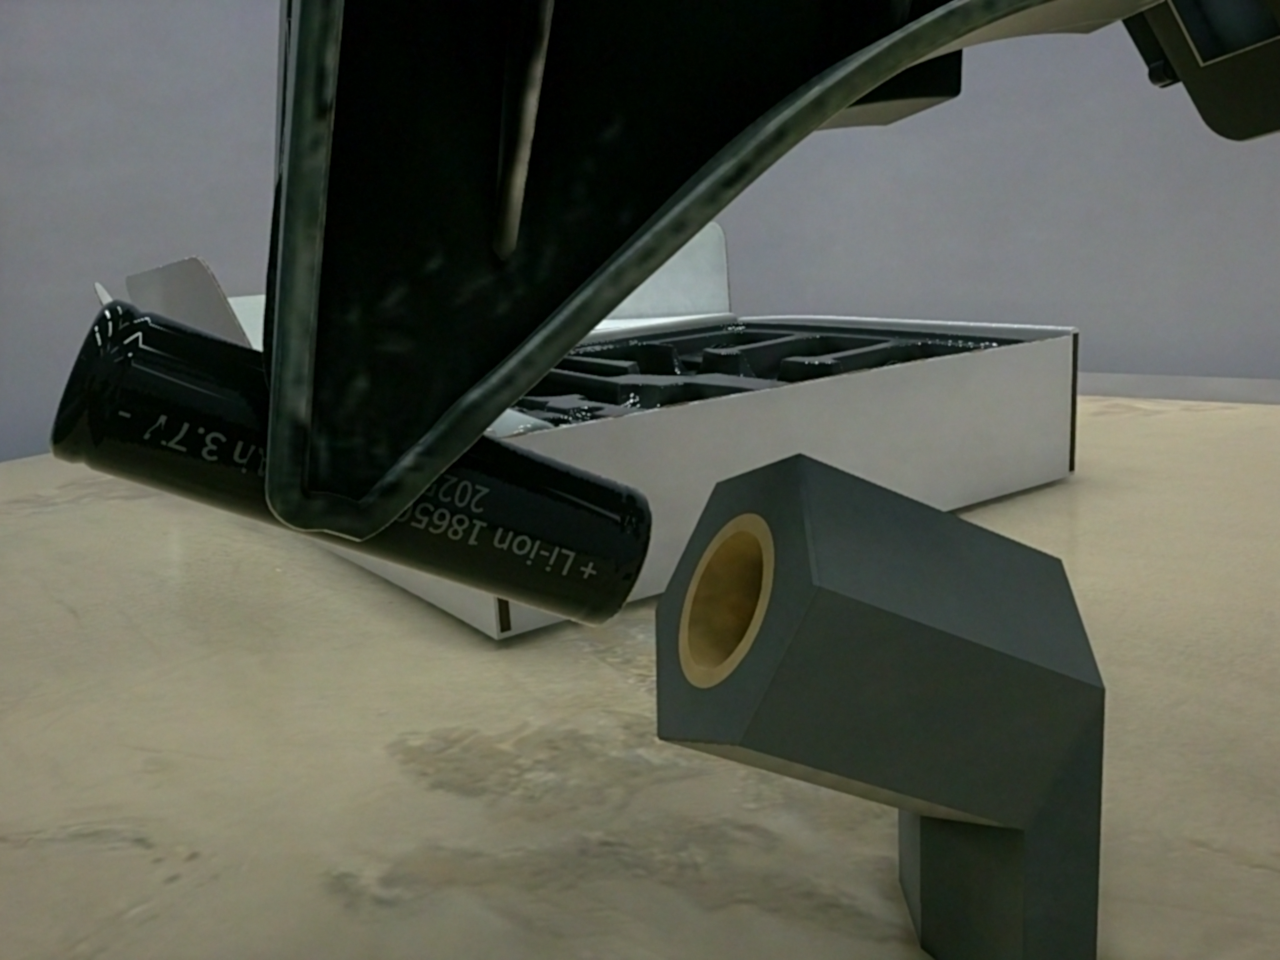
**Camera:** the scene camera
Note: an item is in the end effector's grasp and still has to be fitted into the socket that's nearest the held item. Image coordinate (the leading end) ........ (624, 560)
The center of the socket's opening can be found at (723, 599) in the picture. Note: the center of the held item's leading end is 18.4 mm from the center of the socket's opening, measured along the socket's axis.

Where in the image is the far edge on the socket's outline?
(695, 589)
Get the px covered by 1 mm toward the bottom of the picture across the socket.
7.2
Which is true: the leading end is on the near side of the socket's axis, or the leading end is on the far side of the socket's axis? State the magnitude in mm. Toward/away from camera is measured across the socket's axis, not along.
near side, 7 mm
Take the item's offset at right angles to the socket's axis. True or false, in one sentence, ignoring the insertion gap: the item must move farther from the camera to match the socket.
True, it must move farther from the camera.
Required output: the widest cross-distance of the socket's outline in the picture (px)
145 px
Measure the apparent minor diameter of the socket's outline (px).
64 px
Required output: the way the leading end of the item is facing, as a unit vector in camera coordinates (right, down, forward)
[0.87, 0.33, 0.35]
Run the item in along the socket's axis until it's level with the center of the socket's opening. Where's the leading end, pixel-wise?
(746, 602)
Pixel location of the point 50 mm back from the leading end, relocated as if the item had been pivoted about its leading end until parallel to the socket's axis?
(234, 425)
